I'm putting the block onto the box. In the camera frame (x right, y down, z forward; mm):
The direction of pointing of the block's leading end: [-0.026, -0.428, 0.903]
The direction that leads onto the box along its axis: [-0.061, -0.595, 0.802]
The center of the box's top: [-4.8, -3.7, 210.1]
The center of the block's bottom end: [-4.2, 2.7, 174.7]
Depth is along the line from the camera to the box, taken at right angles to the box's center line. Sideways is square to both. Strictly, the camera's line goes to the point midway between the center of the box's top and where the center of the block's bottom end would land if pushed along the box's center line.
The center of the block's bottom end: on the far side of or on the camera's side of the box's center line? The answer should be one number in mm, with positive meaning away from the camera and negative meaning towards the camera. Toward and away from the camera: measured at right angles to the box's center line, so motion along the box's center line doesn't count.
-16

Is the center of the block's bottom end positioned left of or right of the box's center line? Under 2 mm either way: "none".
none

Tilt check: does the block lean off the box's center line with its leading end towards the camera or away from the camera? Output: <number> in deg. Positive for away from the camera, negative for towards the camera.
11

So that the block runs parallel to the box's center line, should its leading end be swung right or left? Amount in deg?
left, 1°
